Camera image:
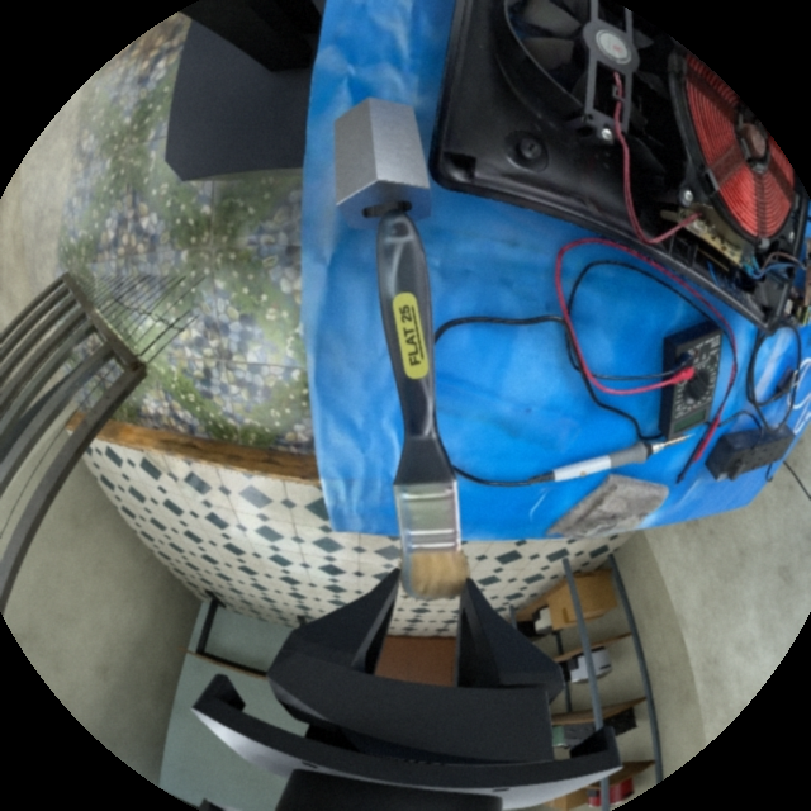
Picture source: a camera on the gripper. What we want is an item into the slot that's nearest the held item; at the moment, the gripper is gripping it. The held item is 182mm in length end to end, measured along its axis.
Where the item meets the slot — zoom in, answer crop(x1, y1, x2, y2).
crop(250, 140, 510, 400)
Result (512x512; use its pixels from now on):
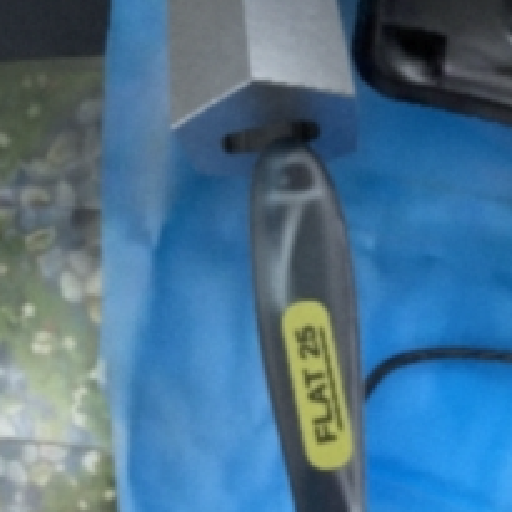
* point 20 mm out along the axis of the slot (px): (279, 215)

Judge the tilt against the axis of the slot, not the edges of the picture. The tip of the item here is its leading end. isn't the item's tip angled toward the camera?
yes

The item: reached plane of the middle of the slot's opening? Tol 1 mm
yes
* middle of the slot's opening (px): (270, 137)
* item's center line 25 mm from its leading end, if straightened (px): (296, 238)
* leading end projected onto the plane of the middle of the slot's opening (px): (283, 136)
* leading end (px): (283, 138)
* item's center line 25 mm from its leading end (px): (297, 240)
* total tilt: 3.5°
